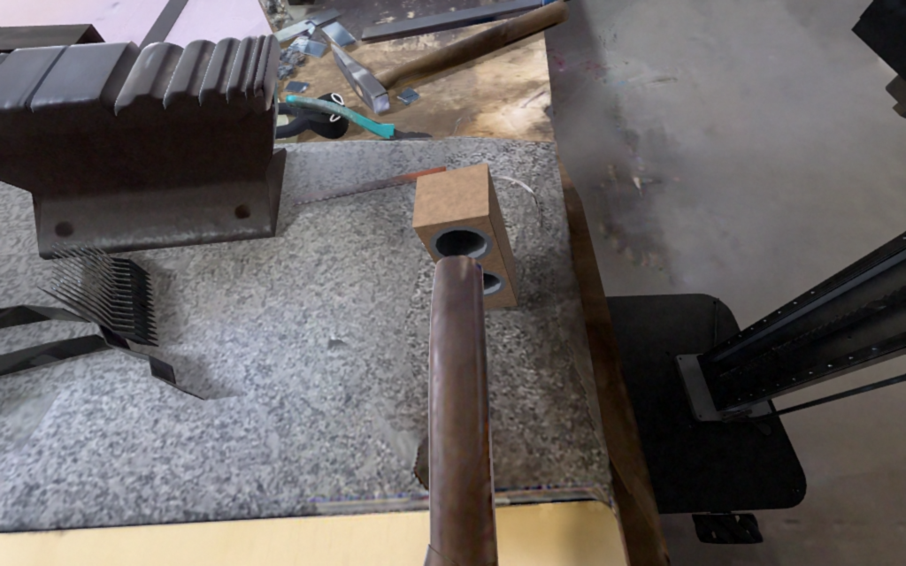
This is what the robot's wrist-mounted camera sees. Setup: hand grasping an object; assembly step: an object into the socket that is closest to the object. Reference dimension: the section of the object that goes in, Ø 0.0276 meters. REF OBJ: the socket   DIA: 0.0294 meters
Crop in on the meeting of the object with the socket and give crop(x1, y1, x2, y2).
crop(300, 160, 650, 510)
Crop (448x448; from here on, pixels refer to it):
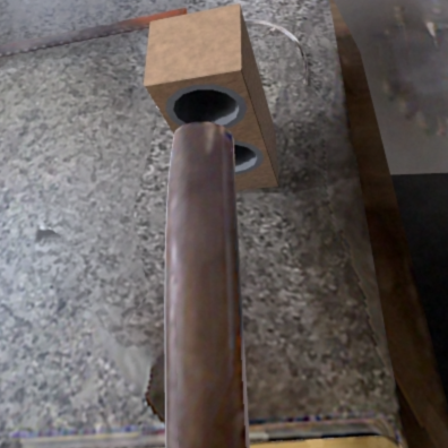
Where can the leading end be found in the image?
[203, 137]
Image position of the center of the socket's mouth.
[206, 109]
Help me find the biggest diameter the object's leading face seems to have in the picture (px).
60
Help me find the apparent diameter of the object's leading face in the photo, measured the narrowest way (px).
32
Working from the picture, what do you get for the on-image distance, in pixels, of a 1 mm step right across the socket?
2.2
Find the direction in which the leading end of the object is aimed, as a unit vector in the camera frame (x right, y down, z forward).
[0.02, -0.87, 0.50]
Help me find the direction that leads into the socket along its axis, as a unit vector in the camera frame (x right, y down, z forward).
[0.03, -0.86, 0.50]
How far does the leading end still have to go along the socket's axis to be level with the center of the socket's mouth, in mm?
15.5 mm
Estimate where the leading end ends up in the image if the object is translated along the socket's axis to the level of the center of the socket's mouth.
[203, 107]
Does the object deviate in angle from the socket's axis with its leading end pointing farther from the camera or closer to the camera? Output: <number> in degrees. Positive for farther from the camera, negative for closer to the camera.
0
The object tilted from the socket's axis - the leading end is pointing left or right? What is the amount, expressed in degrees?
1° left
